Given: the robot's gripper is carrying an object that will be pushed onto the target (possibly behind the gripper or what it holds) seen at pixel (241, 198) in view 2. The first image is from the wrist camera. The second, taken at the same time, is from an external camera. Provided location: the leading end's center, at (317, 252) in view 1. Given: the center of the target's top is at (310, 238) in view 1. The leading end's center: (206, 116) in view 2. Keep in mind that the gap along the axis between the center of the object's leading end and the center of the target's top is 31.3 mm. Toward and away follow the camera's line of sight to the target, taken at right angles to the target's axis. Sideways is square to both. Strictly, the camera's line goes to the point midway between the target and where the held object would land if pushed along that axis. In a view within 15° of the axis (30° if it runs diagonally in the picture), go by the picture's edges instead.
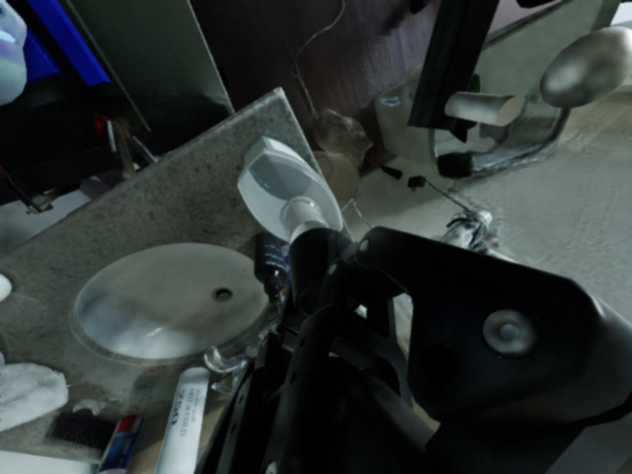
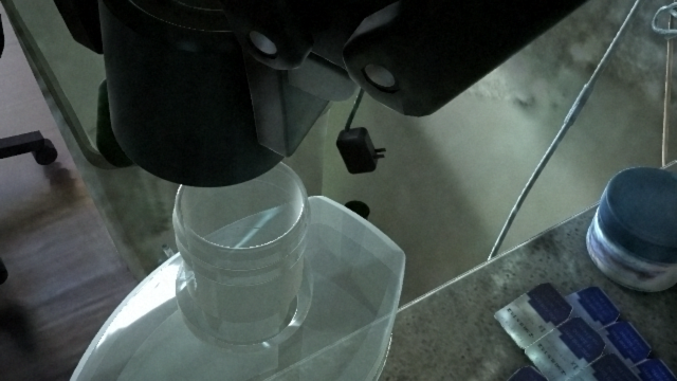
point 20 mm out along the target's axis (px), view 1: (316, 251)
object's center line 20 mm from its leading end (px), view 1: (323, 272)
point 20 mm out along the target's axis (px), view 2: (239, 144)
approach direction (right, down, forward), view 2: [-0.07, 0.66, 0.75]
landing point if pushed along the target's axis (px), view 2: (214, 205)
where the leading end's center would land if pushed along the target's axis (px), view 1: (307, 231)
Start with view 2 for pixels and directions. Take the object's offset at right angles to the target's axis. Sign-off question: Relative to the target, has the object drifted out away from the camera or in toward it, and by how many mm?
In toward the camera, 1.8 mm
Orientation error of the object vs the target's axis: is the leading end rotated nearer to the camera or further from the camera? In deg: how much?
further, 5°
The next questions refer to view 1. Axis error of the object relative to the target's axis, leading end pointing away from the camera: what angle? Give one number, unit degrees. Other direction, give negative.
-3
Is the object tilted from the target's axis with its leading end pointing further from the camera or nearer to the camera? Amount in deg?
nearer, 3°
